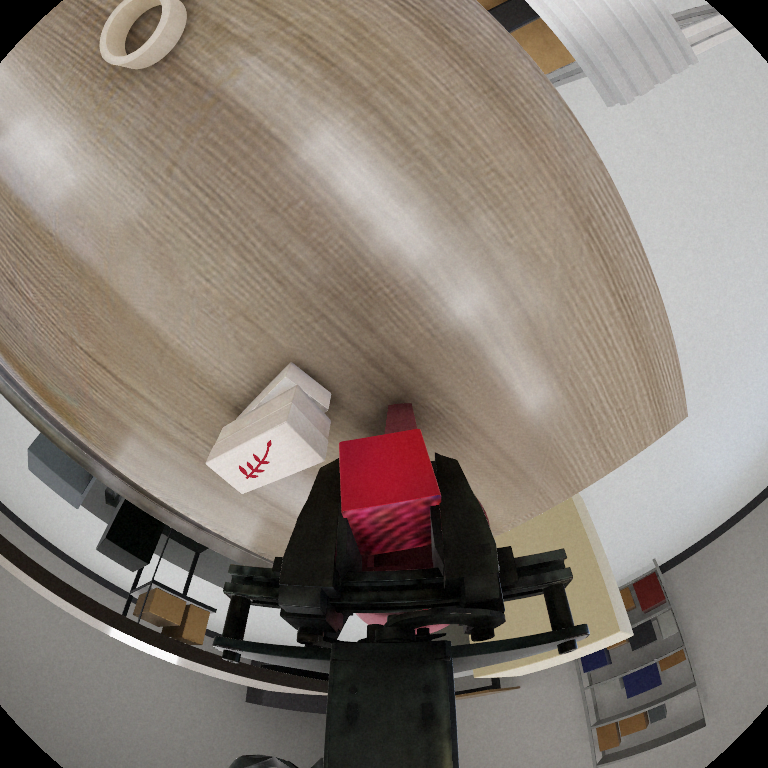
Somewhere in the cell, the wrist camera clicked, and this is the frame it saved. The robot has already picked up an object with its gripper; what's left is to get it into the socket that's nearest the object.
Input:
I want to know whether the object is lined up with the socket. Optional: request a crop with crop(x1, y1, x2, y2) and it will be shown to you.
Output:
crop(300, 410, 490, 600)
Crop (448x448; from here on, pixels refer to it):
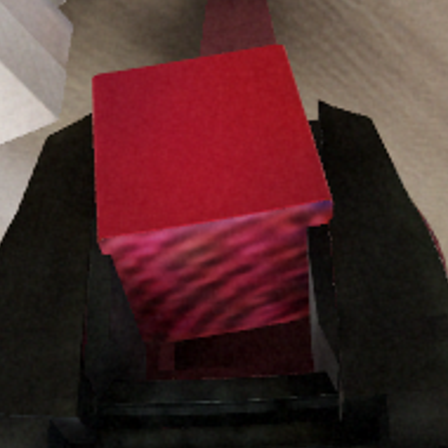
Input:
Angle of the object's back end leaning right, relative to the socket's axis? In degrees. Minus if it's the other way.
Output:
0
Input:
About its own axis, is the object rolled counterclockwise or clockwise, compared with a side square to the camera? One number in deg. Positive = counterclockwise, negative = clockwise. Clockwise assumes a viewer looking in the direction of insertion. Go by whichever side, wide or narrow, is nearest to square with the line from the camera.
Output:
0
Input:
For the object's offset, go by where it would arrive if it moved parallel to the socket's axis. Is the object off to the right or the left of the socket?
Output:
It's off to the left.
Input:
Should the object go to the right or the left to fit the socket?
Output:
It should go to the right.
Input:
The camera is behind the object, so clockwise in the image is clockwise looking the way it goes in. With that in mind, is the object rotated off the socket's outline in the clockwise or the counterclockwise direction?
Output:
It's rotated off in the counterclockwise direction.
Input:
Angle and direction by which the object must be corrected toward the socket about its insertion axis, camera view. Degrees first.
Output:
8° clockwise
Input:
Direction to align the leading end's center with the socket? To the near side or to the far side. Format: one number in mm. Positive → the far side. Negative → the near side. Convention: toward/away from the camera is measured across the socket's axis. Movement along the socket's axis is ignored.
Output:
0.5
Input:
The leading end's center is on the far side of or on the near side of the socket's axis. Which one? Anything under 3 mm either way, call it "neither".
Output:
neither
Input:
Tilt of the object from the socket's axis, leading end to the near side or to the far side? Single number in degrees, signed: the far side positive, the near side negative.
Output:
-1
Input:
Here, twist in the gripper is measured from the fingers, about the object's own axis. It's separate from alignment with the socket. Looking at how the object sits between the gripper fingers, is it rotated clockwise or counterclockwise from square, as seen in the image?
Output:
Counterclockwise
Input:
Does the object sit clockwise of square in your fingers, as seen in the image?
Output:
No
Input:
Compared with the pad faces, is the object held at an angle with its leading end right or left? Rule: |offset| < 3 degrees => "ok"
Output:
ok
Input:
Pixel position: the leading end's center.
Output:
(220, 252)
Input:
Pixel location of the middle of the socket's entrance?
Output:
(248, 286)
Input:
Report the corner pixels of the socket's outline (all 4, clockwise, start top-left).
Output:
(164, 220), (326, 208), (343, 359), (158, 370)
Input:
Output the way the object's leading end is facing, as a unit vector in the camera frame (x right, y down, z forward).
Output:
[0.11, 0.83, 0.55]
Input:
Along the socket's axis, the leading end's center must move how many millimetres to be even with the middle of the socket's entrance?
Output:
12.8 mm
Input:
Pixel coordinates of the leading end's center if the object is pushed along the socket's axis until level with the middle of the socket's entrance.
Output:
(227, 292)
